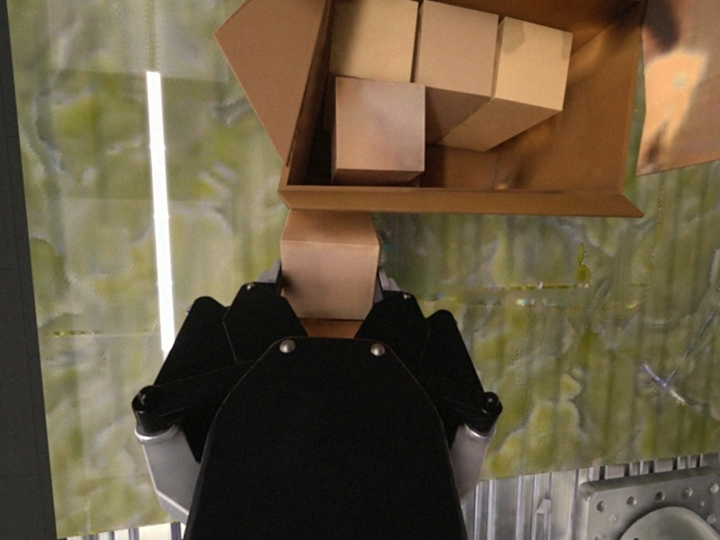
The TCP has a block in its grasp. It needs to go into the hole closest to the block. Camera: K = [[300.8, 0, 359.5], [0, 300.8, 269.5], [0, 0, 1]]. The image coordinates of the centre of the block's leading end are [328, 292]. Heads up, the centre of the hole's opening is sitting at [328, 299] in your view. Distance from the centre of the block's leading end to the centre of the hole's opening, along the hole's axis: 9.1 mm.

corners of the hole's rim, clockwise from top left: [292, 281], [359, 283], [372, 321], [287, 321]
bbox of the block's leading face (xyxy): [284, 269, 370, 320]
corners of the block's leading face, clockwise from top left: [293, 269], [362, 272], [370, 320], [284, 318]
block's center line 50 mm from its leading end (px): [331, 232]
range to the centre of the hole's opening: 23.7 cm
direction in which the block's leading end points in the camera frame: [-0.10, 0.84, 0.54]
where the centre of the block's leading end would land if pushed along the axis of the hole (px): [328, 302]
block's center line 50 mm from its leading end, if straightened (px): [332, 228]
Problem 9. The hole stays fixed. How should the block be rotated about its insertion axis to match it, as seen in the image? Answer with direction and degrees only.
counterclockwise 3 degrees
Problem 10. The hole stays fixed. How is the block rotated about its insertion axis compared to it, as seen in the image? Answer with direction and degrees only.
clockwise 3 degrees
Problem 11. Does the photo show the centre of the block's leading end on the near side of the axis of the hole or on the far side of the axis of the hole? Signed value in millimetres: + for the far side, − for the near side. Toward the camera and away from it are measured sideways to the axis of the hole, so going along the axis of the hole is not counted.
-5
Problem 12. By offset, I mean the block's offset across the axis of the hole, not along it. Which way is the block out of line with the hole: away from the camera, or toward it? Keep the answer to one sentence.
It is out of line toward the camera.
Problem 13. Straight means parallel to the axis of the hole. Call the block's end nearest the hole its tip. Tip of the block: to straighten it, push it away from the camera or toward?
Toward
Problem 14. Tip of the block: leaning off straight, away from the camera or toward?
Away
